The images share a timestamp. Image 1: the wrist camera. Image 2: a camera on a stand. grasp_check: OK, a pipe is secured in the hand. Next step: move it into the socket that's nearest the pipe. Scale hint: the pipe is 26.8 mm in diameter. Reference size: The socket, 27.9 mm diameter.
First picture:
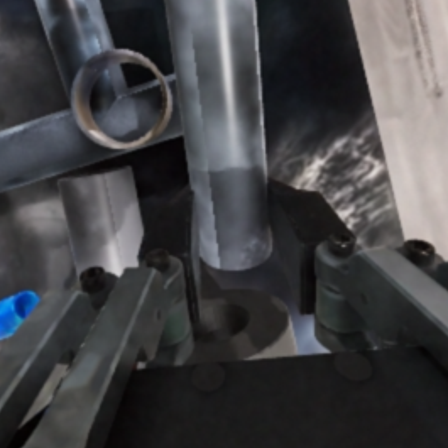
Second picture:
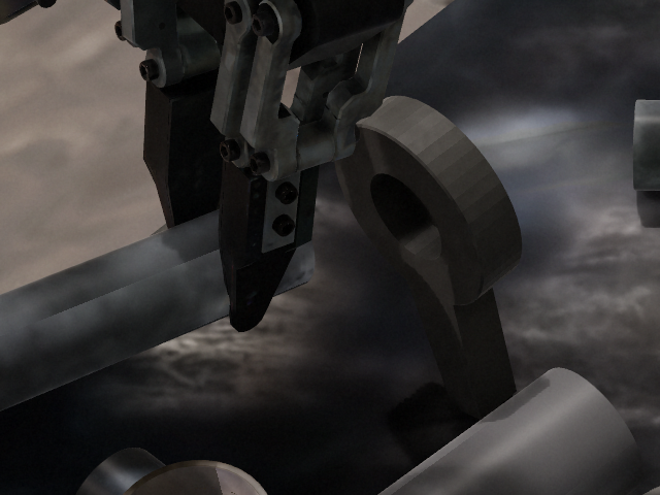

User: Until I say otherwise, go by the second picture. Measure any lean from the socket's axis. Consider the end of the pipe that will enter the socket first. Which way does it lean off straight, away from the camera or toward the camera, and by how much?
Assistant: Away from the camera, 6°

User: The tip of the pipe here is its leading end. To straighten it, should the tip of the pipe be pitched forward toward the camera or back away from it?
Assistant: The tip should be pitched forward toward the camera.

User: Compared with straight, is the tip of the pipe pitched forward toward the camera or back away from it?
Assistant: The tip is pitched back away from the camera.

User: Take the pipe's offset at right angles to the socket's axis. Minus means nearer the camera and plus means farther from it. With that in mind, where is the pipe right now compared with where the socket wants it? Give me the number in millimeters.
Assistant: +4 mm

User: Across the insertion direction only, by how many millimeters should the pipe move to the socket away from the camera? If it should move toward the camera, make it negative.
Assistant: -4 mm

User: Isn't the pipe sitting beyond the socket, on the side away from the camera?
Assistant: Yes

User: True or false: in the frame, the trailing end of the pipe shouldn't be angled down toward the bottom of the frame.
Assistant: False

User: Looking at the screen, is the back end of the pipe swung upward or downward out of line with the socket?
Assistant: upward

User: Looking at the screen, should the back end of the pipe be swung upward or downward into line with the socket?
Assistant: downward

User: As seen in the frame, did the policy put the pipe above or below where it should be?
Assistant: Above

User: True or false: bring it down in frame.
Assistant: True
